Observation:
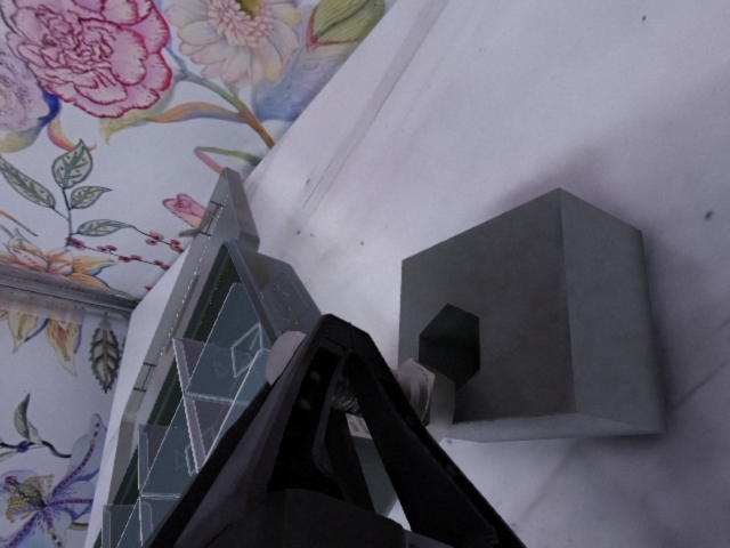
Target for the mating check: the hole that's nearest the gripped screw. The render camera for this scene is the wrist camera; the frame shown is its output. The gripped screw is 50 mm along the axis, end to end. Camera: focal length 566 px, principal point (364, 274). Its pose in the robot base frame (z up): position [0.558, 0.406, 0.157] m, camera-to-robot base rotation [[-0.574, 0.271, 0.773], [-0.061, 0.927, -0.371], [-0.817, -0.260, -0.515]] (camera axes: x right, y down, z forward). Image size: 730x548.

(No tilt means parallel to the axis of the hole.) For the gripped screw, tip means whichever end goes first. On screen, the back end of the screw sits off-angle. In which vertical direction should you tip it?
Down
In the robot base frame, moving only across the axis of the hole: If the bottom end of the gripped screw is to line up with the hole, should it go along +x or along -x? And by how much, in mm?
1.7 mm -x
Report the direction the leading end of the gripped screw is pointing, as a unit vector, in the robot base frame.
[0.04, 0.12, -0.99]
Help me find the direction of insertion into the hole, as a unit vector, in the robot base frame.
[0.00, 0.00, -1.00]
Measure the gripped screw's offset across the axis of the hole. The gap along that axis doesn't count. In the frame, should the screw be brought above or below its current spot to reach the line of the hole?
Above
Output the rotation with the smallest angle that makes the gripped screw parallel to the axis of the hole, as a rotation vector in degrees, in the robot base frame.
[-7, 2, 0]
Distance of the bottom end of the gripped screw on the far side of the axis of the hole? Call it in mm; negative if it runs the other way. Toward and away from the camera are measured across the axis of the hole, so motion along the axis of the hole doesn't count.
-3.3
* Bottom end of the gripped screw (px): (427, 411)
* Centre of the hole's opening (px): (447, 350)
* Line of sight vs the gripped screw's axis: 50°
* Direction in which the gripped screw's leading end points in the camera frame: [0.78, 0.38, 0.49]
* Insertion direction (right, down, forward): [0.82, 0.26, 0.52]
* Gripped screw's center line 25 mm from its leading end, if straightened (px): (356, 398)
